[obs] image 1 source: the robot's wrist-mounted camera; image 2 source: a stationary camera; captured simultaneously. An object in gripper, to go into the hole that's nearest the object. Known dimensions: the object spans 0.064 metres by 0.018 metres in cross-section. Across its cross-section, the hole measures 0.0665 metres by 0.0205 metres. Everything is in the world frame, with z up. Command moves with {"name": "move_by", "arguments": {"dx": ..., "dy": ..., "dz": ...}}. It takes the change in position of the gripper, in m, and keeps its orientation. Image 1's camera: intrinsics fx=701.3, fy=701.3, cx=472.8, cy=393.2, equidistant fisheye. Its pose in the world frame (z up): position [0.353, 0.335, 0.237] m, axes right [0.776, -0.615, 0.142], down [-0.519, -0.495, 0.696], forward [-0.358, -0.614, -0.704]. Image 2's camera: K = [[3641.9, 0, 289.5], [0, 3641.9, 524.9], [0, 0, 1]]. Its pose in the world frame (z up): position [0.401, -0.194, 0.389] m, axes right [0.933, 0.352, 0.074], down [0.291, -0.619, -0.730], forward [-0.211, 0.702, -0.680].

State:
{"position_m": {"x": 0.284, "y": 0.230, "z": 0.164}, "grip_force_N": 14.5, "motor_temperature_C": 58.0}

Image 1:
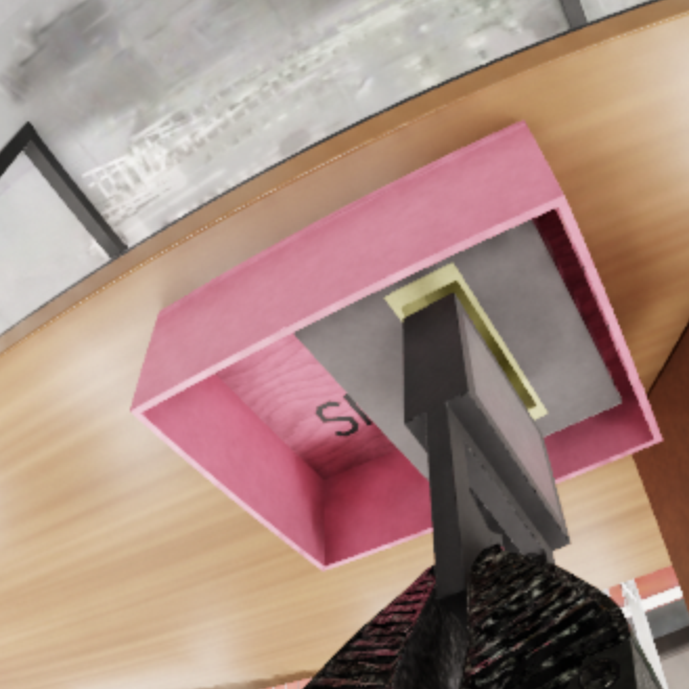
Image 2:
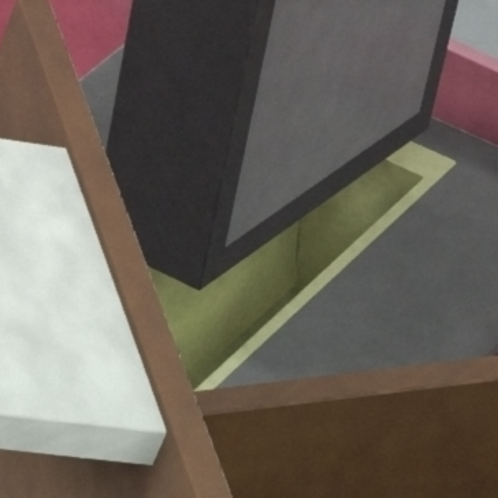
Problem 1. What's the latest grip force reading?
14.5 N

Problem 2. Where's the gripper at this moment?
{"x": 0.284, "y": 0.230, "z": 0.164}

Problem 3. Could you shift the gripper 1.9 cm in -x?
{"name": "move_by", "arguments": {"dx": -0.019, "dy": 0.000, "dz": 0.000}}
